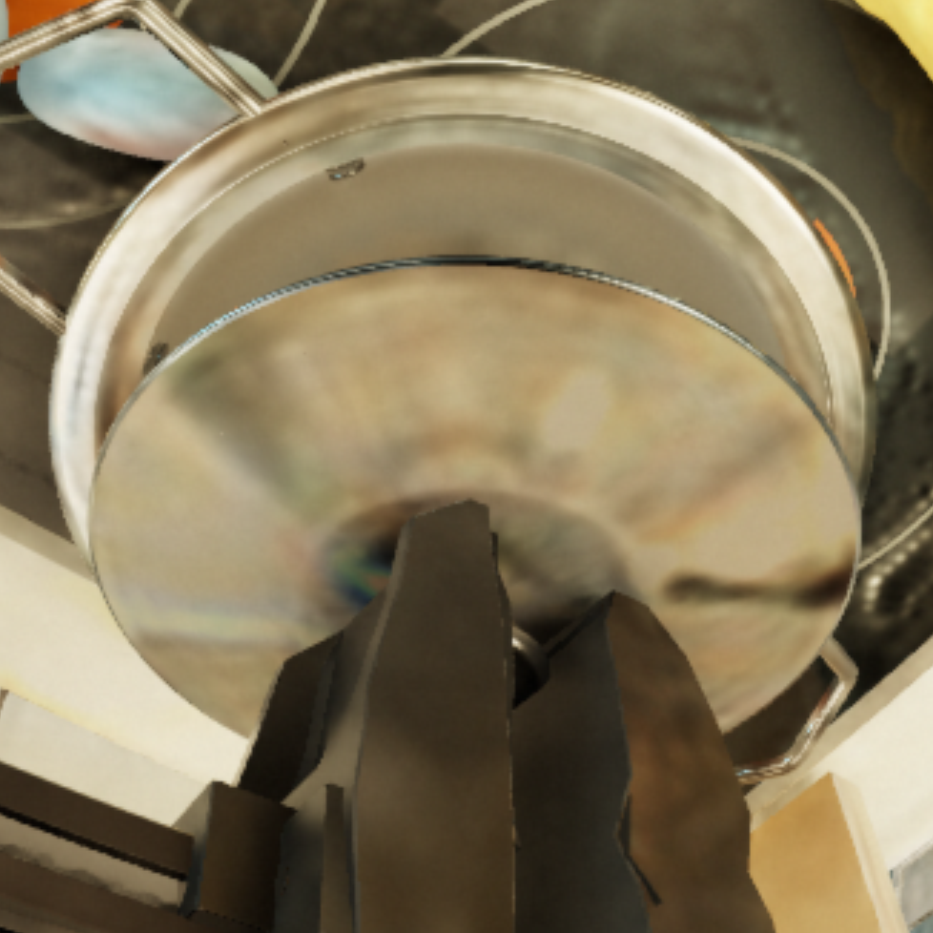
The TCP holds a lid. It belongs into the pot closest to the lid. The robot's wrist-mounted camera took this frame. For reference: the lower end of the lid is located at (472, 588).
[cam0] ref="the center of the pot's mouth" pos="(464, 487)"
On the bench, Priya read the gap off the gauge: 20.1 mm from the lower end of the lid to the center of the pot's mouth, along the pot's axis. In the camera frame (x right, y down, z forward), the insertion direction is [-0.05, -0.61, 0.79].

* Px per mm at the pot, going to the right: 8.2
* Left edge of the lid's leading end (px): (100, 584)
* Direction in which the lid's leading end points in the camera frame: [-0.01, -0.75, 0.66]
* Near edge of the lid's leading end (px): (462, 252)
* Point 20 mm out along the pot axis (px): (466, 588)
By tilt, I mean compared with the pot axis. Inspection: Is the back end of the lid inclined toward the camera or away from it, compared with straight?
The back end is inclined 11° away from the camera.
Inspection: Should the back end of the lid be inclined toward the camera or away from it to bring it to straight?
The back end should be inclined 11° toward the camera.
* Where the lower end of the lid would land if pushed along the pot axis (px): (469, 486)
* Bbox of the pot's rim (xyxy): [105, 127, 819, 741]
